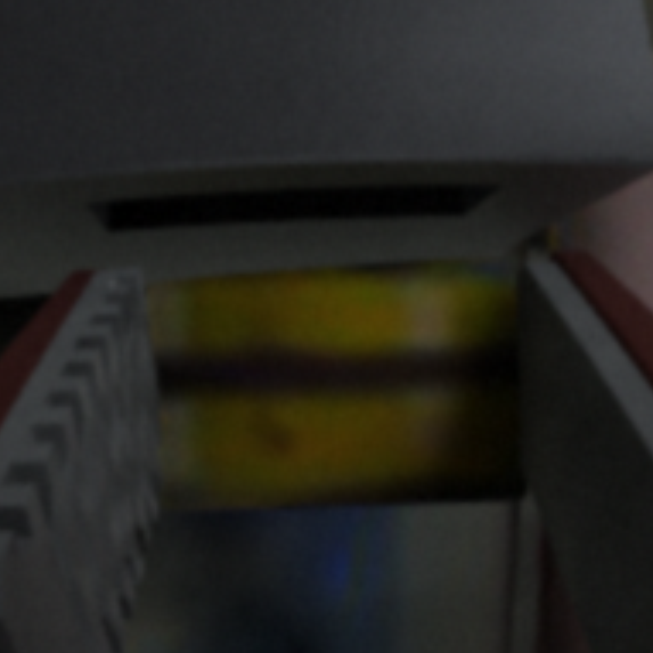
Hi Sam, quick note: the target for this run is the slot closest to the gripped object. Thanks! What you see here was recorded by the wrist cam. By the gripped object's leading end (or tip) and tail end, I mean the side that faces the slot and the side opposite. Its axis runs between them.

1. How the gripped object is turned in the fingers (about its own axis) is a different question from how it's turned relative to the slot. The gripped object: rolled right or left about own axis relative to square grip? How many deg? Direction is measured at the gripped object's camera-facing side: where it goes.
Left, 3.1°
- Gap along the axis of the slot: 7 mm
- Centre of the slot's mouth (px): (292, 205)
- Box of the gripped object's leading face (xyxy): [142, 255, 518, 289]
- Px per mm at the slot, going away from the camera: 2.3
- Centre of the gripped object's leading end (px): (330, 271)

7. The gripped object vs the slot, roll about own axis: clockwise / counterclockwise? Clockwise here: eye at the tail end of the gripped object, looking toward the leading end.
Counterclockwise
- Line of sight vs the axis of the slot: 76.9°
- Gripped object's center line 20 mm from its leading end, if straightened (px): (343, 477)
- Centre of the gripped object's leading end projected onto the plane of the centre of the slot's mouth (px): (326, 203)
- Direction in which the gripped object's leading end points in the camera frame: [-0.07, -0.99, -0.09]

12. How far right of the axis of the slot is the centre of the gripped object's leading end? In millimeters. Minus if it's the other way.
+3

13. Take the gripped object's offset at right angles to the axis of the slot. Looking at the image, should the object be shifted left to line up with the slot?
Yes
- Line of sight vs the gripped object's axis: 84.5°
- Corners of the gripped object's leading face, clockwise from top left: (142, 281), (518, 255), (499, 266), (168, 289)

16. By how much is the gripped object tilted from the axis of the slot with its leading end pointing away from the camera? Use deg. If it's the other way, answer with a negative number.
-2.7
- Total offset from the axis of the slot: 3 mm
